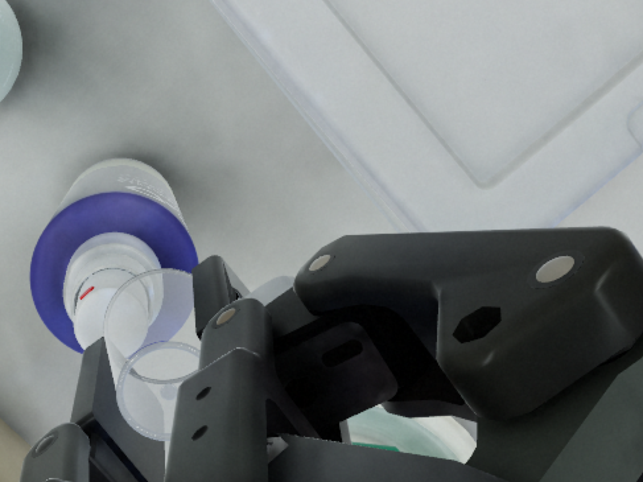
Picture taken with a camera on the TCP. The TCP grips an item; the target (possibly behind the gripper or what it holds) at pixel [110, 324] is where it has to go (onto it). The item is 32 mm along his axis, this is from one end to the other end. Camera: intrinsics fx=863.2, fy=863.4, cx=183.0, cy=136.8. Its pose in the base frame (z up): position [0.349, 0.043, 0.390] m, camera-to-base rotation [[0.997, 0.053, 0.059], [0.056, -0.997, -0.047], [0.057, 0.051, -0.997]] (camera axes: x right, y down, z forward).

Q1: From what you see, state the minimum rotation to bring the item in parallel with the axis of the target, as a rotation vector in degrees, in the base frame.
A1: [-6, 0, 0]

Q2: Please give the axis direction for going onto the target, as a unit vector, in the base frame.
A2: [0.00, 0.00, -1.00]

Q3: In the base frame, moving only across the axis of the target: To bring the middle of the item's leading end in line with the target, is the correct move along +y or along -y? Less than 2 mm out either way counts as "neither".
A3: -y

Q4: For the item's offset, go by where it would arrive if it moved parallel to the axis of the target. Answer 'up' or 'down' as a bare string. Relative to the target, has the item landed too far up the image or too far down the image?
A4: up

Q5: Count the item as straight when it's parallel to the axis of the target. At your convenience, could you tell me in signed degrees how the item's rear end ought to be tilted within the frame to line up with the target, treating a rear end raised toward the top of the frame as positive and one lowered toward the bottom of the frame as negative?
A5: +6°

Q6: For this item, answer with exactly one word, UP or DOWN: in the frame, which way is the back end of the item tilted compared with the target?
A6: DOWN

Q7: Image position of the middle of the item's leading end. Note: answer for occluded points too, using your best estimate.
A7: [164, 326]

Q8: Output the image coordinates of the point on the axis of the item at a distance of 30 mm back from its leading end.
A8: [169, 389]

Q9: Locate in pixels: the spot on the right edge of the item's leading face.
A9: [224, 325]

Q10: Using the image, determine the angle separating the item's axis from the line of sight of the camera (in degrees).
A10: 22°

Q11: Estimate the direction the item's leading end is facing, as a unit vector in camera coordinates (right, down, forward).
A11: [-0.05, -0.16, 0.99]

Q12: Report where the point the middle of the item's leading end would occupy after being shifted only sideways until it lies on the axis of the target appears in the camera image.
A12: [108, 348]

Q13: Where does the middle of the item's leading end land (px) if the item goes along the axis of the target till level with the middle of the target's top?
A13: [161, 304]
